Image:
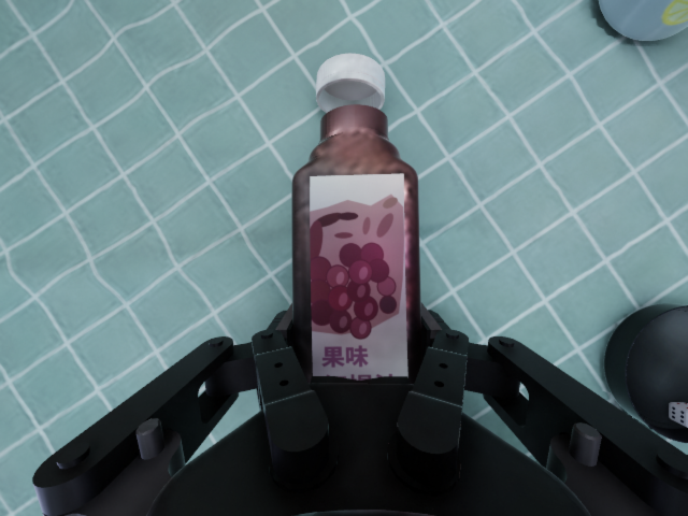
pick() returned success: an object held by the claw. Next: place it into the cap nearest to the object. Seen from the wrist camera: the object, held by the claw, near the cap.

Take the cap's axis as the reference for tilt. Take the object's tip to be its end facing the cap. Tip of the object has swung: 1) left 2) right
1

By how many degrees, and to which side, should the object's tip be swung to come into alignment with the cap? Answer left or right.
3.1 degrees, right

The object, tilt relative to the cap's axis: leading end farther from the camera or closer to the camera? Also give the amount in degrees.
farther, 2.4°

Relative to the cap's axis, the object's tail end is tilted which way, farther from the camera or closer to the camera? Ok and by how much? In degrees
closer, 2.4°

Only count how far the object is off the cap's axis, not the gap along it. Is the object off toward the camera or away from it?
toward

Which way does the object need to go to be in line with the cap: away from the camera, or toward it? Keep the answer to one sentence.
It needs to go away from the camera.
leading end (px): (353, 125)
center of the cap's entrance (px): (350, 101)
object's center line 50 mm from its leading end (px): (355, 217)
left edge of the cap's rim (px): (319, 100)
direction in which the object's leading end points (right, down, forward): [-0.02, -1.00, 0.04]
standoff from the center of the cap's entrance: 0.022 m
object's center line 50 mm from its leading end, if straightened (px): (350, 218)
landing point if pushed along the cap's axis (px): (355, 83)
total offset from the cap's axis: 0.016 m
